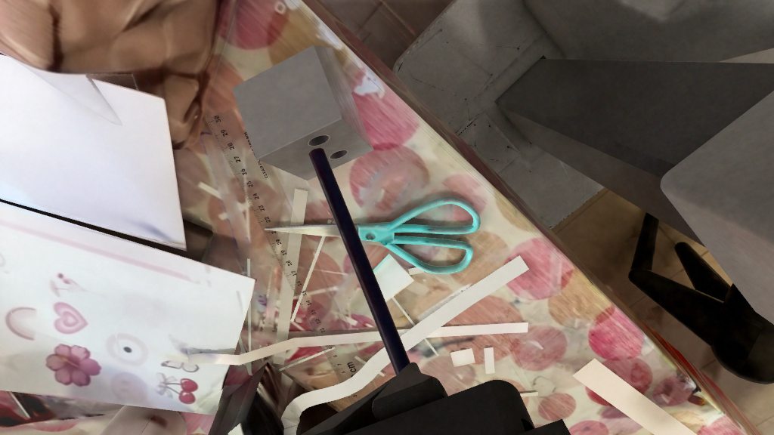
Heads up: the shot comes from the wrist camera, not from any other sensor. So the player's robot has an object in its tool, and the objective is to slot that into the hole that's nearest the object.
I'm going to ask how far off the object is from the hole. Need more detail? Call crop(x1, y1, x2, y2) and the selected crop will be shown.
crop(260, 120, 360, 220)
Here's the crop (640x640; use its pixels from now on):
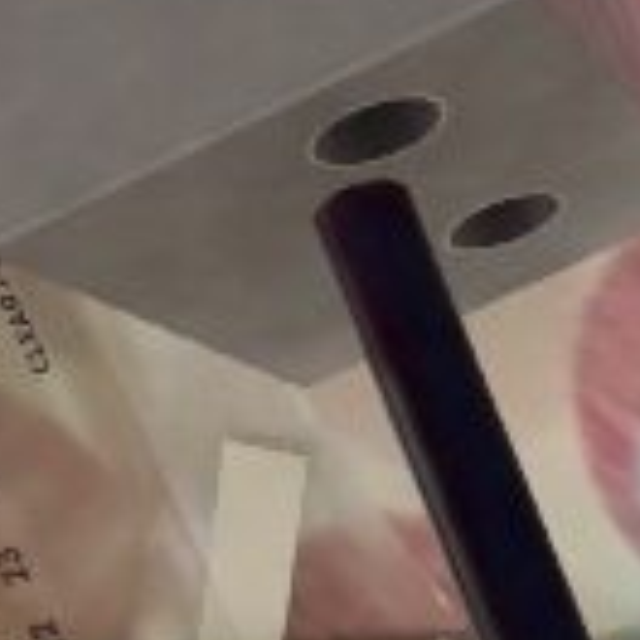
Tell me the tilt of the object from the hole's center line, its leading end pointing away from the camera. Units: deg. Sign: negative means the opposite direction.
+1
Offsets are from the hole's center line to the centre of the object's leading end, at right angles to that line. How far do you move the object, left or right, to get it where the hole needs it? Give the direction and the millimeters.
3.4 mm right
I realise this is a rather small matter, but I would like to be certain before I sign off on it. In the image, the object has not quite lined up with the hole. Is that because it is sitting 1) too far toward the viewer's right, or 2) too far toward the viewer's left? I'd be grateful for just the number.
2
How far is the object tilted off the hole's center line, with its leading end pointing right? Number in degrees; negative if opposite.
-1
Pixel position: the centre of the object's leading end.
[358, 202]
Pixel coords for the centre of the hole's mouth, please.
[377, 132]
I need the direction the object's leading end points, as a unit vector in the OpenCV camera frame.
[-0.38, -0.90, 0.18]
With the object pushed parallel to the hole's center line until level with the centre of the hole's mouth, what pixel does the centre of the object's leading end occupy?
[334, 137]
